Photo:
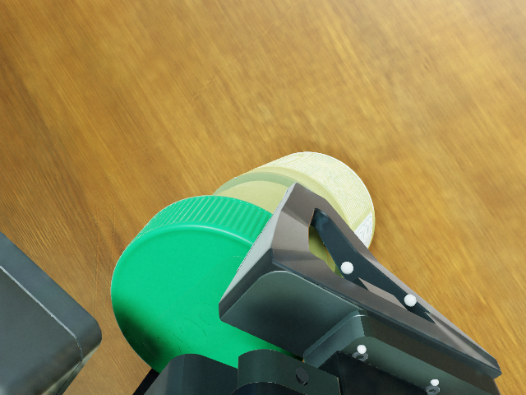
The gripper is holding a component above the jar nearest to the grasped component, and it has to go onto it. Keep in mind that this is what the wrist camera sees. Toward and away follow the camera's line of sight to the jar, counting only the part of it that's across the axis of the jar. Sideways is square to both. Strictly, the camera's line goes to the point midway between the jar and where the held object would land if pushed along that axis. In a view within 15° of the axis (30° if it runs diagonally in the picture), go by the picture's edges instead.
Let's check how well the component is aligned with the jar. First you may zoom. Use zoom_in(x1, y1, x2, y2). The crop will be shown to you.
zoom_in(130, 75, 450, 395)
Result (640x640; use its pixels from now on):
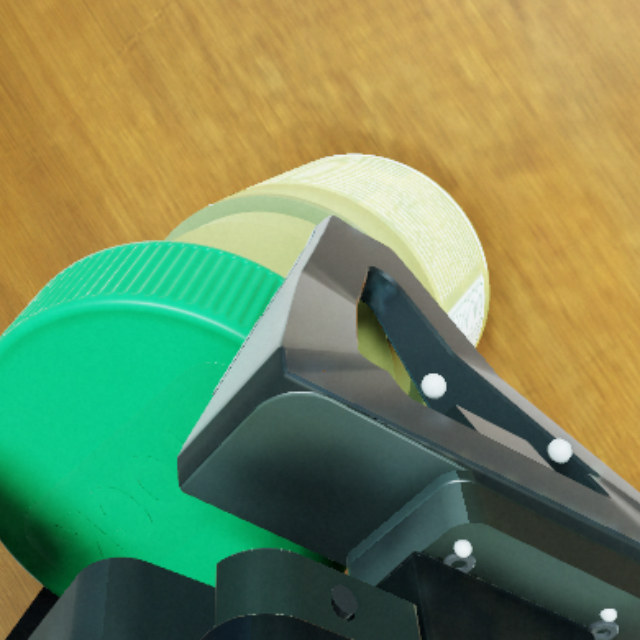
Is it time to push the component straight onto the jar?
No. Swing the component's rear end 14.9° up in the image and 2.0° away from the camera, pivoting on its leading end. Then push it straight on.
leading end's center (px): (189, 416)
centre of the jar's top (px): (250, 370)
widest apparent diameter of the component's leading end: 385 px
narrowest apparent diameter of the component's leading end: 309 px
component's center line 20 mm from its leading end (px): (151, 488)
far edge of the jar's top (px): (156, 444)
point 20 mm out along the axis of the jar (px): (201, 408)
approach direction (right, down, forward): [0.42, -0.23, 0.88]
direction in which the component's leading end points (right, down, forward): [0.22, -0.40, 0.89]
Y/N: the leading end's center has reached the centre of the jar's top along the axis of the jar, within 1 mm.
no
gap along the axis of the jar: 24 mm
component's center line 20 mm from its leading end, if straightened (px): (126, 465)
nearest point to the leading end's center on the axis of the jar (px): (190, 417)
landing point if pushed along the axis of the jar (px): (248, 369)
